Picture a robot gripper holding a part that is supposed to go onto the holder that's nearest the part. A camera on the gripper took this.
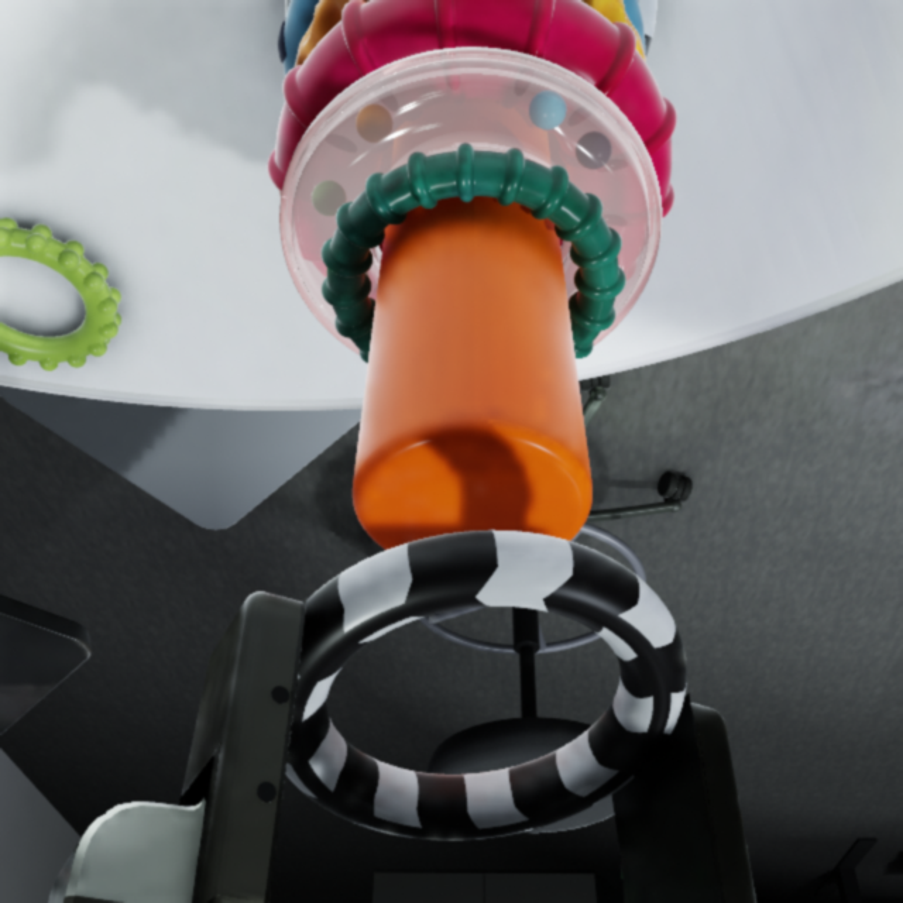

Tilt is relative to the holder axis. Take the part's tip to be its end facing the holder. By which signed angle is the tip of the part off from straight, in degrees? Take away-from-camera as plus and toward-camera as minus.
+12°
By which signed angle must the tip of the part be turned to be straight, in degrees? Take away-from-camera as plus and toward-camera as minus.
-12°
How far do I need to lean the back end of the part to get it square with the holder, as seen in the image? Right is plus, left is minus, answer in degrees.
-6°
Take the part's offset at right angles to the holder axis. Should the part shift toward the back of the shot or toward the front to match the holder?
Toward the back
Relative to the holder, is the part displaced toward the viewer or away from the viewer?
Toward the viewer
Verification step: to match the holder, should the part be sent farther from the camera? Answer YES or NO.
YES
